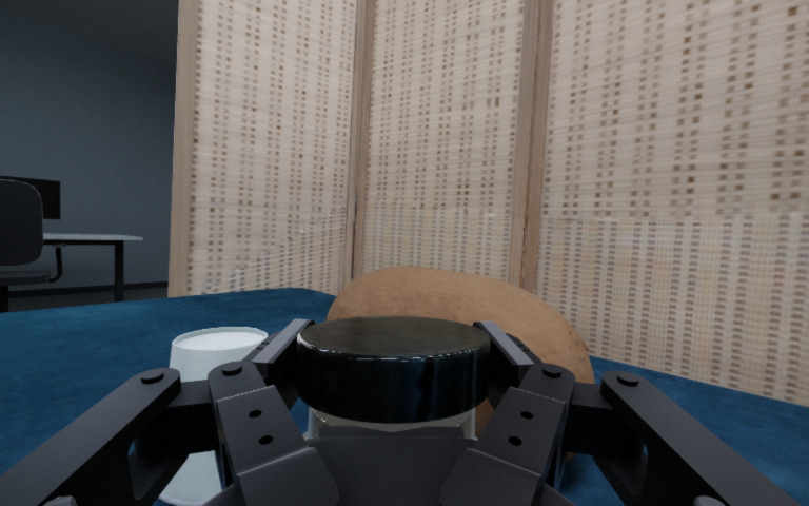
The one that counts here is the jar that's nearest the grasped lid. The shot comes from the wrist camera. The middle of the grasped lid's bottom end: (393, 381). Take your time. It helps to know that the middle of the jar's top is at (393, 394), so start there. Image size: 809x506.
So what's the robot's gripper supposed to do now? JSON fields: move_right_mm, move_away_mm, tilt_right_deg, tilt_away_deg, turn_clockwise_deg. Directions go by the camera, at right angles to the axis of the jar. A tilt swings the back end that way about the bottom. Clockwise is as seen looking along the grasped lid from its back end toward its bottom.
{"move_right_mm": 0.1, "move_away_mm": 3.3, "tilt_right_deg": 1, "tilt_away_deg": -3, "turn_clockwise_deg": 0}
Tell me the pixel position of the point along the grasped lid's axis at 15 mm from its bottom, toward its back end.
(394, 338)
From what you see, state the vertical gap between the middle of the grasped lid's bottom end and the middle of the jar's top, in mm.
6.0 mm
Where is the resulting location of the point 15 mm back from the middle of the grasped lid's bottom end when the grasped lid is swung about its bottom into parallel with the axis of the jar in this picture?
(395, 338)
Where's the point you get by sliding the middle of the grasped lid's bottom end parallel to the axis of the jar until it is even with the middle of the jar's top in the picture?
(392, 398)
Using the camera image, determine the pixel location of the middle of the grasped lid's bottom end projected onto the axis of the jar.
(393, 377)
